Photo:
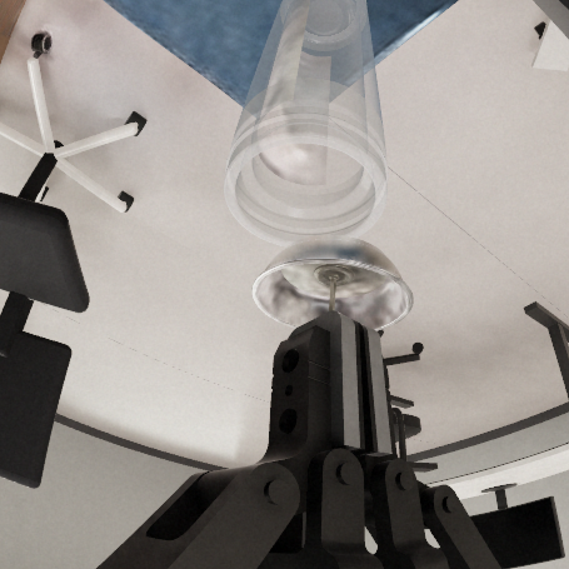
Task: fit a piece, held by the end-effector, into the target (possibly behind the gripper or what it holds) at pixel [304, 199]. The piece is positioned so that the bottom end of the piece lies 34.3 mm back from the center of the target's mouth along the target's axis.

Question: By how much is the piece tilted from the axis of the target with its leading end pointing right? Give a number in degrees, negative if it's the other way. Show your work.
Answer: Leading end at [334, 261]
10 mm back along its center line: [333, 289]
If it were straight, that would be at [335, 288]
The difference has a component of 2.1 px left
At about 3.37 px/mm, that's 2.1 / 3.37 = 0.6 mm
Its rear end leans asin(0.6 / 10) = 3° that way, so its leading end points right
Answer: 3
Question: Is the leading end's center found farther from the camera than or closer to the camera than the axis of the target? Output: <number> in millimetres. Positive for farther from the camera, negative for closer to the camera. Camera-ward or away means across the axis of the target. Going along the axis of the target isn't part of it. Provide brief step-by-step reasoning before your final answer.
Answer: Leading end at [334, 261], target at [304, 199]
Gap along the axis ≈ 34.3 mm
Pushed straight in, it lands at [334, 185]
Its miss has a component of 15.8 px closer to the camera
Scale that way ≈ 1.93 px/mm
Offset = 15.8 / 1.93 = 8.2 mm
Answer: -8.2
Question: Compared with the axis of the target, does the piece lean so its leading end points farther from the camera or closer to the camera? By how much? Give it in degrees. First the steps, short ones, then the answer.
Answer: Leading end at [334, 261]
10 mm back along its center line: [333, 289]
If it were straight, that would be at [335, 288]
The difference has a component of 1.2 px farther from the camera
At about 1.82 px/mm, that's 1.2 / 1.82 = 0.7 mm
Its rear end leans asin(0.7 / 10) = 4° that way, so its leading end points closer to the camera
Answer: 4° closer
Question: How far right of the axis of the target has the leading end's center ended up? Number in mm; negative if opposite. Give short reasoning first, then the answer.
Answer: Leading end at [334, 261], target at [304, 199]
Gap along the axis ≈ 34.3 mm
Pushed straight in, it lands at [334, 185]
Its miss has a component of 28.9 px right
Scale that way ≈ 2.72 px/mm
Offset = 28.9 / 2.72 = 10.6 mm
Answer: 10.6
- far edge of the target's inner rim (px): [305, 244]
